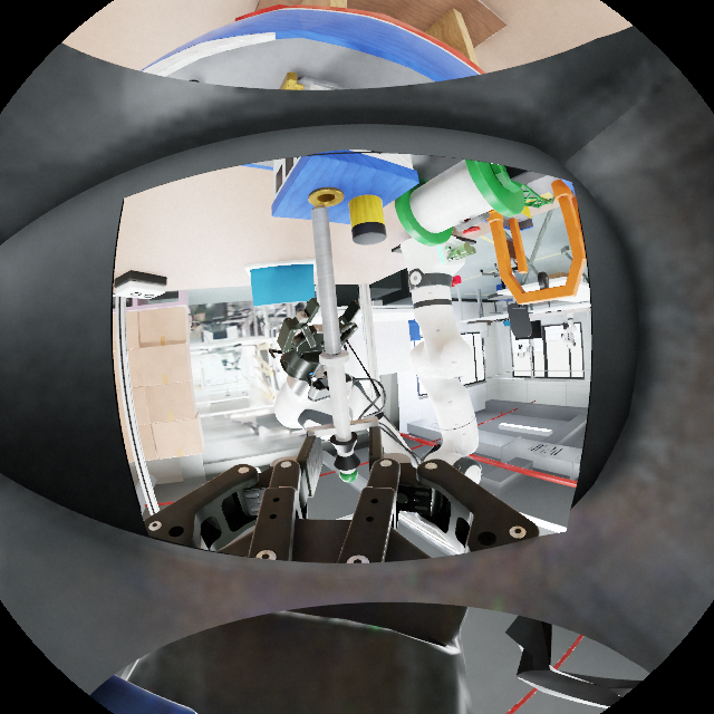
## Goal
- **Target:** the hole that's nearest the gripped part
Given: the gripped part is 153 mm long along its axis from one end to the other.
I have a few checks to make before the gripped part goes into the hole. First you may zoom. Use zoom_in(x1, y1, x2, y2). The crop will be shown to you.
zoom_in(260, 160, 380, 280)
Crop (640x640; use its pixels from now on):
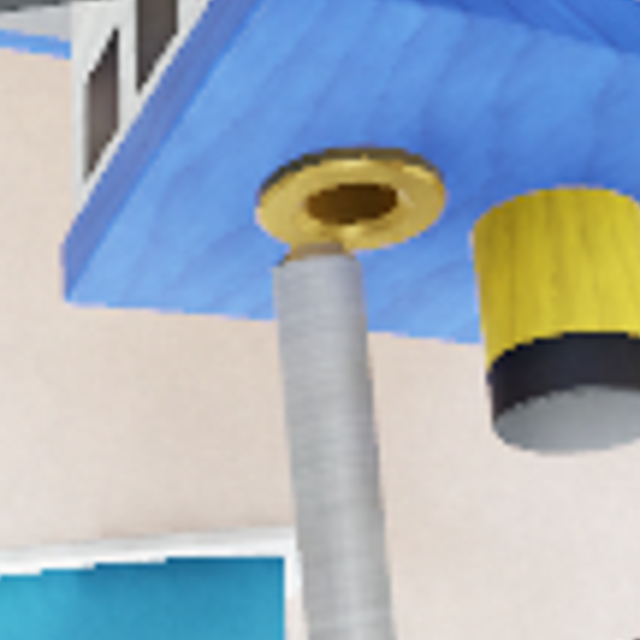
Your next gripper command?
Tilt the gripped part's back end 15.8° toward the camera, pivoting on its leading end. Move the gripped part 3.5 mm right. Then guide it straight in.
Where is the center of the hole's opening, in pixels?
(352, 211)
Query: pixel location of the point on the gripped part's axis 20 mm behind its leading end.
(334, 464)
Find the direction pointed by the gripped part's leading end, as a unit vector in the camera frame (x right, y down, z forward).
[-0.08, -0.95, -0.30]
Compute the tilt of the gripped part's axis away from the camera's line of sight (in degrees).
77.6
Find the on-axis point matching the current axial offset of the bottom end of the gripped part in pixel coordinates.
(354, 244)
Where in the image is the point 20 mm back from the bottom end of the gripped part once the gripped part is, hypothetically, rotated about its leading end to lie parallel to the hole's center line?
(330, 451)
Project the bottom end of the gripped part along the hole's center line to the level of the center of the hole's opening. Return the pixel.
(312, 215)
